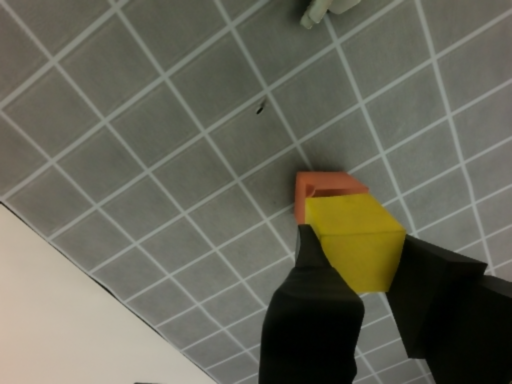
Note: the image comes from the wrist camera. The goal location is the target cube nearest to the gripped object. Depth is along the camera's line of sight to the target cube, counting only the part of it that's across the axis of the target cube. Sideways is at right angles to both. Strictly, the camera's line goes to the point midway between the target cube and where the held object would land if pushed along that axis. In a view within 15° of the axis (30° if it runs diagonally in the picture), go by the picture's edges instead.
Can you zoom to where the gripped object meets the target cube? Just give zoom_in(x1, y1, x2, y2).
zoom_in(250, 160, 380, 290)
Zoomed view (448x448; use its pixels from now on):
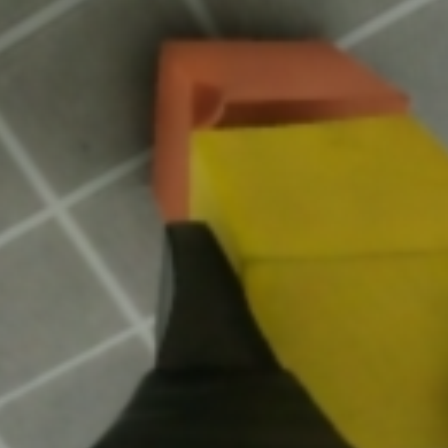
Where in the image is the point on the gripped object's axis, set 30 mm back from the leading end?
(356, 338)
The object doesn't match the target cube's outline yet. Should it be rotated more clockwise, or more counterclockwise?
It should be rotated more clockwise.
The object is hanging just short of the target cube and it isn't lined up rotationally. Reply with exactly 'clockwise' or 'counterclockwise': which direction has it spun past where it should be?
counterclockwise
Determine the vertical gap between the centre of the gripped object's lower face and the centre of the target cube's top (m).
0.0080 m
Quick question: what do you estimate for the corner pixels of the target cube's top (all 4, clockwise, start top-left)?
(202, 101), (415, 96), (381, 275), (187, 282)
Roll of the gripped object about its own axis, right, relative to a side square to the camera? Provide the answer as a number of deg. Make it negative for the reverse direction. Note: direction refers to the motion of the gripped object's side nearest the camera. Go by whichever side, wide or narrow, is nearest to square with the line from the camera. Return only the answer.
26
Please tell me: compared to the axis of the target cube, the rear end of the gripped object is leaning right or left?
Left
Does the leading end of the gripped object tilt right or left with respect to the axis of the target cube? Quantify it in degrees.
Right, 5°
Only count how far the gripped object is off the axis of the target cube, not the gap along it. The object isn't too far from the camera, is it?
No, it isn't.
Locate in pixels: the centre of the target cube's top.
(296, 193)
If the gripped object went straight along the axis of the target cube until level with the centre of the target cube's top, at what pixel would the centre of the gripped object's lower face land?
(275, 193)
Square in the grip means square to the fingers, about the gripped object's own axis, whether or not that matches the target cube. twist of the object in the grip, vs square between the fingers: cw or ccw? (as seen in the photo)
ccw
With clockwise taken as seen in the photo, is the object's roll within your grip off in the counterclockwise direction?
Yes
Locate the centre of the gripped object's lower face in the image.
(292, 216)
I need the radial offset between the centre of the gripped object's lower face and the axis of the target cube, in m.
0.0037 m
